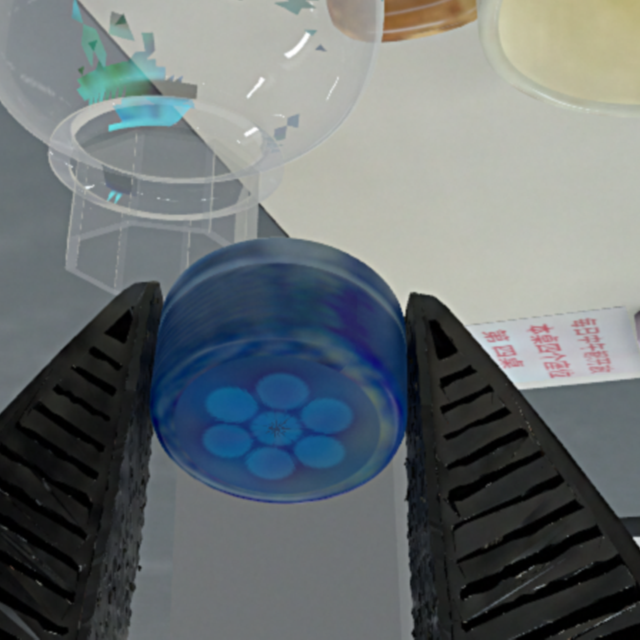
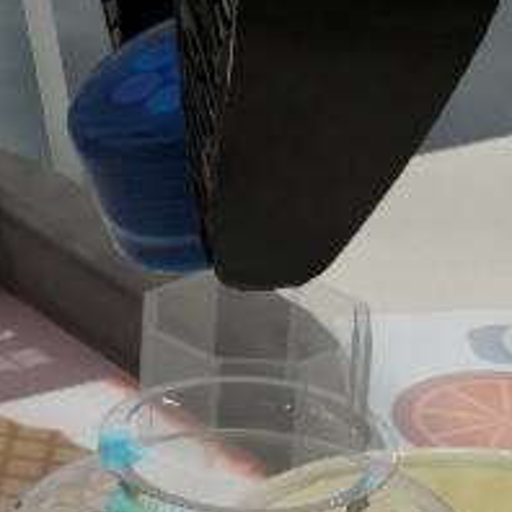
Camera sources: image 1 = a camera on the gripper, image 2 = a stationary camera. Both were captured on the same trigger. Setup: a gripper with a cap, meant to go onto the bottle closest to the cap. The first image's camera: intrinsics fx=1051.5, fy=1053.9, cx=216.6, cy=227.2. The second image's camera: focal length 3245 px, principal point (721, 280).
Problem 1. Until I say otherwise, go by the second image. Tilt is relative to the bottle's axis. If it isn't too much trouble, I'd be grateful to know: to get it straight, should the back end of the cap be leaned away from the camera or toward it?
Away

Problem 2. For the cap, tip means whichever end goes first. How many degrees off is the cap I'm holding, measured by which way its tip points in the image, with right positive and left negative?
24°

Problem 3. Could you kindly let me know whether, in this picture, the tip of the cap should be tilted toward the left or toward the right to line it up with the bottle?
The tip should be tilted toward the left.

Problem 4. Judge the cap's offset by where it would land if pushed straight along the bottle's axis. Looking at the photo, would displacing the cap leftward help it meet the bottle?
No

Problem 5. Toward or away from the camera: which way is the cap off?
Away from the camera

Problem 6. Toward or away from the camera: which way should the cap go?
Toward the camera

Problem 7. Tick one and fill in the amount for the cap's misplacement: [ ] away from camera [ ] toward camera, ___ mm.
Away from camera, 16.4 mm
